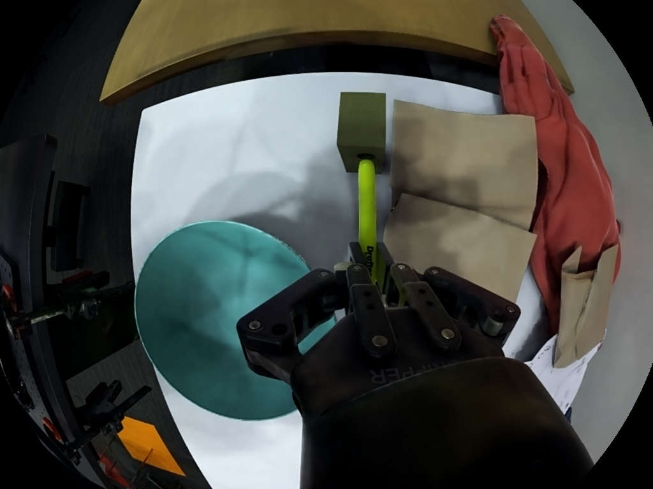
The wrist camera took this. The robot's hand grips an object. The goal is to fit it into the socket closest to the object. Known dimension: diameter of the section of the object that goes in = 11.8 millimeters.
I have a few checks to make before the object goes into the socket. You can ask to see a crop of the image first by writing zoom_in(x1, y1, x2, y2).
zoom_in(330, 110, 430, 210)
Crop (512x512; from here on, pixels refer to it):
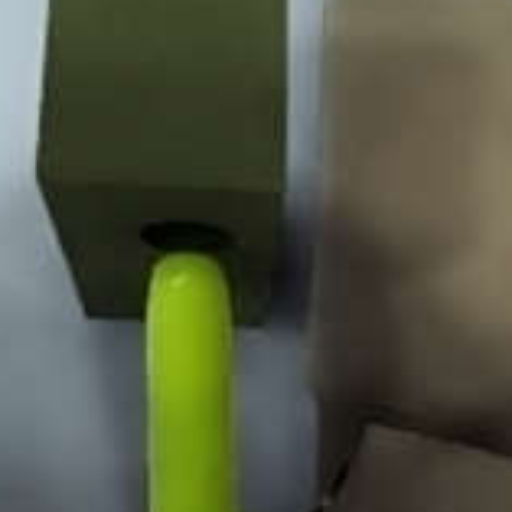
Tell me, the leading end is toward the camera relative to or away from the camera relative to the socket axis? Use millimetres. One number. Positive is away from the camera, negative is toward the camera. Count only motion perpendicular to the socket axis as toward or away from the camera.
-5
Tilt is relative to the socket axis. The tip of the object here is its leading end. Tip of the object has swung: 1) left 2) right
1
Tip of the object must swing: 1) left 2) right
2
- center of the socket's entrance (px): (186, 237)
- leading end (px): (187, 259)
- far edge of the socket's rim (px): (185, 253)
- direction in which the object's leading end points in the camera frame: [0.00, -1.00, 0.00]
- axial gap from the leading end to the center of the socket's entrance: 5 mm
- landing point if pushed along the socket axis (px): (188, 226)
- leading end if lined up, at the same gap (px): (185, 270)
